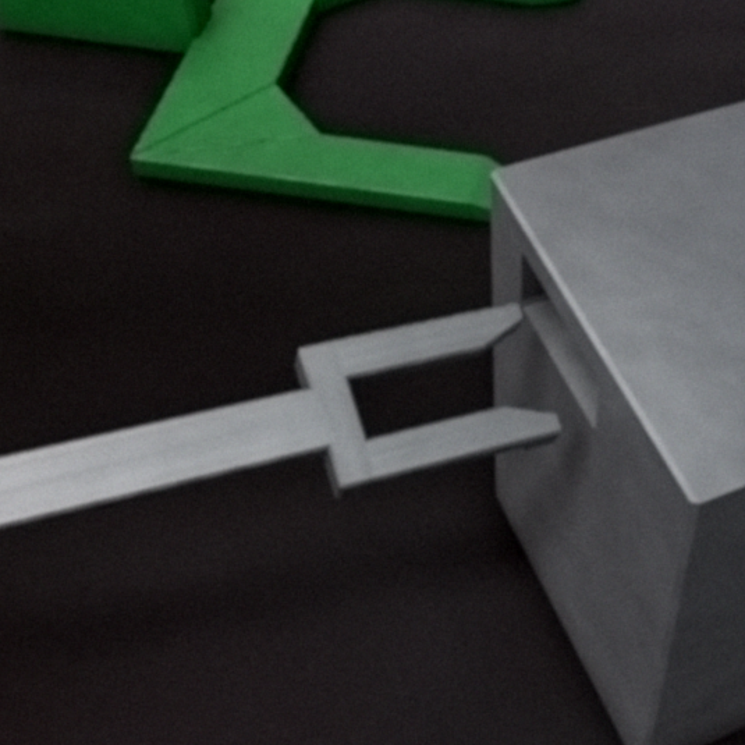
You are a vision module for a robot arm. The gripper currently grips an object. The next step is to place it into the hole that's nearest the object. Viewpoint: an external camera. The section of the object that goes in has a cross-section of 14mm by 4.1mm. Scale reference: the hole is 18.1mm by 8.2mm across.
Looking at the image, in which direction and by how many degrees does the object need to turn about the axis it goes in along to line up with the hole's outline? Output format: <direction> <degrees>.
counterclockwise 22

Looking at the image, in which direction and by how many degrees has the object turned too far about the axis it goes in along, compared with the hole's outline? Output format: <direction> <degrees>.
clockwise 22
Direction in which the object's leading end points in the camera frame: [0.88, -0.23, 0.42]
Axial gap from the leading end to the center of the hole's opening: 3 mm
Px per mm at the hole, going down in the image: 10.0

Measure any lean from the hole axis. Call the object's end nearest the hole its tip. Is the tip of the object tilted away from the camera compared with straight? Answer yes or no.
yes
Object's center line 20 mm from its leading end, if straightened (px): (341, 437)
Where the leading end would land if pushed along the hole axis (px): (566, 362)
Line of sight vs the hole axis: 73 degrees

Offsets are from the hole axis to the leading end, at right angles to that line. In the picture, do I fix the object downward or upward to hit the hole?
Fix it upward in the picture.

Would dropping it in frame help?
No
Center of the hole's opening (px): (557, 339)
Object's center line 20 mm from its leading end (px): (338, 418)

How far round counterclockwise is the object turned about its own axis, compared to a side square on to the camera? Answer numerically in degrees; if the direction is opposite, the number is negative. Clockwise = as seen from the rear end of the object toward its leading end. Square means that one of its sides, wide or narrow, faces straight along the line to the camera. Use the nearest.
16

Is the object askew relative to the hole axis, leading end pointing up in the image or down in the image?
Down

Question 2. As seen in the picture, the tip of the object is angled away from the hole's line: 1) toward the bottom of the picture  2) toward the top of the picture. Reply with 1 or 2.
1
